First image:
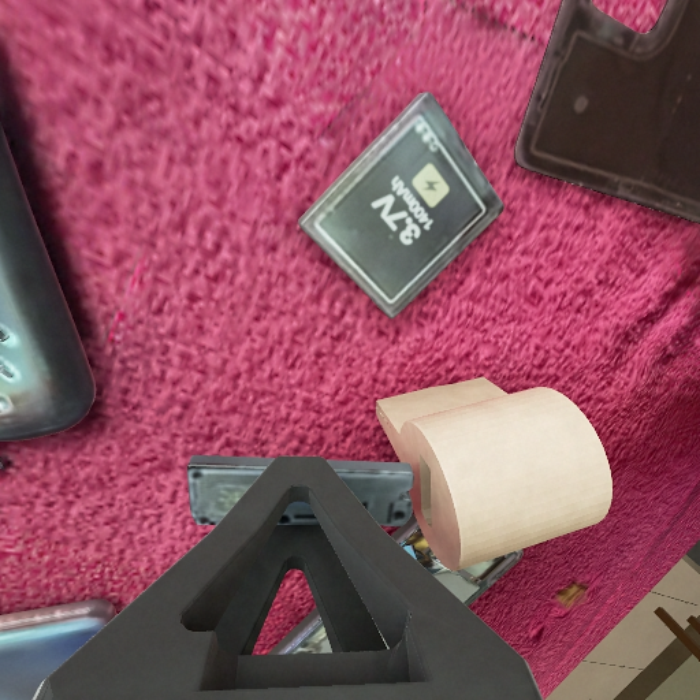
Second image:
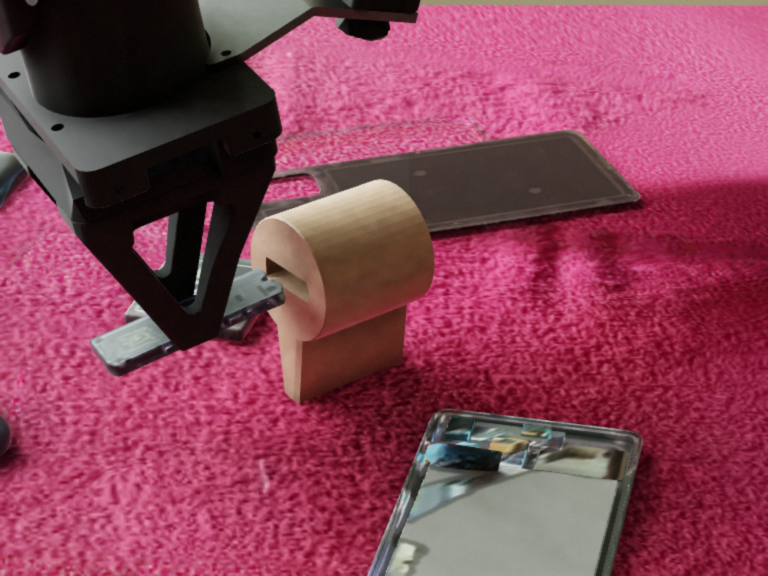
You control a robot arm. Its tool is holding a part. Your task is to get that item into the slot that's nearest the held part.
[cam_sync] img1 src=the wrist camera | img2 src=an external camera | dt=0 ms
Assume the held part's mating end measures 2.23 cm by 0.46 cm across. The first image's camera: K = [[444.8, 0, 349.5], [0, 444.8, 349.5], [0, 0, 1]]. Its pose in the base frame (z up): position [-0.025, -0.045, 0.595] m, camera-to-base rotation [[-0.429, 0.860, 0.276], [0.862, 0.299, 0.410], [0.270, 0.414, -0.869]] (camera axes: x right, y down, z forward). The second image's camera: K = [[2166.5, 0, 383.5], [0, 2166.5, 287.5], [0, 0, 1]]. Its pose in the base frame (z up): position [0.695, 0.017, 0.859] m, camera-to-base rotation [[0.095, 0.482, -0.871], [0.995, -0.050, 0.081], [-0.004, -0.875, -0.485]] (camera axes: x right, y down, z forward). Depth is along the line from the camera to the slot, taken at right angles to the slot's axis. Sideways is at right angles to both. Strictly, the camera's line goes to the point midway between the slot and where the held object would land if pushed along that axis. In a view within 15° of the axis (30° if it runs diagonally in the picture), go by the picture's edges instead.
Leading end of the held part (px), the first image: [413, 495]
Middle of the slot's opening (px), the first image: [425, 492]
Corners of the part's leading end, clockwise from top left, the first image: [415, 466], [419, 476], [410, 524], [407, 513]
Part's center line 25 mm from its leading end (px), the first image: [331, 494]
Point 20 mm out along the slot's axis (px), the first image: [363, 510]
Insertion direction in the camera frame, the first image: [0.96, -0.21, 0.20]
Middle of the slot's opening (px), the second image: [287, 280]
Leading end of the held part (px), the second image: [276, 282]
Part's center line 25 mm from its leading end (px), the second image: [211, 311]
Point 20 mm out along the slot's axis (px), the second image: [239, 297]
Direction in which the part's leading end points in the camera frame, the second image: [0.87, -0.39, 0.29]
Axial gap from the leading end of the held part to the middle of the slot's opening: 4.2 mm
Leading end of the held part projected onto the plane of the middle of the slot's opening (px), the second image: [286, 279]
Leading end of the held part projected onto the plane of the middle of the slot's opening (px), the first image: [425, 491]
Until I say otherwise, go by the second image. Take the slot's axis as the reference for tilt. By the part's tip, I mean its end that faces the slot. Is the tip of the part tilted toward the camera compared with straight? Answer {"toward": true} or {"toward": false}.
{"toward": true}
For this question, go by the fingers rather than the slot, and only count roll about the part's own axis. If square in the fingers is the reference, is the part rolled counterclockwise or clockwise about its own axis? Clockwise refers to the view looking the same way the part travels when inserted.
Counterclockwise
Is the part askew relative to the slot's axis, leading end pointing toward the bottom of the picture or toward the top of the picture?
Up
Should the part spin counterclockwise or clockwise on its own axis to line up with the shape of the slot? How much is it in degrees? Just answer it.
3° clockwise
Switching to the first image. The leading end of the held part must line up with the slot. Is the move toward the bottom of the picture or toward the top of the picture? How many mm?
0.2 mm down
